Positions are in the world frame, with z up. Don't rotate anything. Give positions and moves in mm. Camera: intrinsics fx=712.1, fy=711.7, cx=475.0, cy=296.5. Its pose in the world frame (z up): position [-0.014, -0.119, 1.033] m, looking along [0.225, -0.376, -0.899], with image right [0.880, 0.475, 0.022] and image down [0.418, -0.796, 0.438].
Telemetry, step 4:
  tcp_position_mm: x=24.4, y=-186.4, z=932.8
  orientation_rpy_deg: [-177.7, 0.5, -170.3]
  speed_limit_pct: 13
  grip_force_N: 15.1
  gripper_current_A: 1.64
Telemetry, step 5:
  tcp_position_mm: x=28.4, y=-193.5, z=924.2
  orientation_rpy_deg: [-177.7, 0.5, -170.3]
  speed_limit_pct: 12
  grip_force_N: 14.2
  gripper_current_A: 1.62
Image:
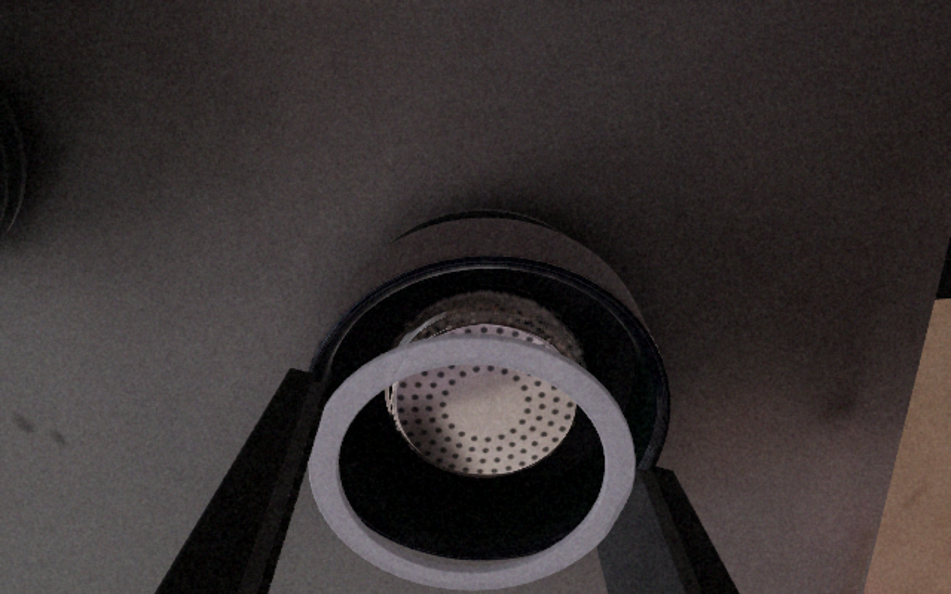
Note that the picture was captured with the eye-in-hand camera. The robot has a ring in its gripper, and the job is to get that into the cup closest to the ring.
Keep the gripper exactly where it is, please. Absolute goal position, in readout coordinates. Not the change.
x=28.4, y=-193.5, z=924.2
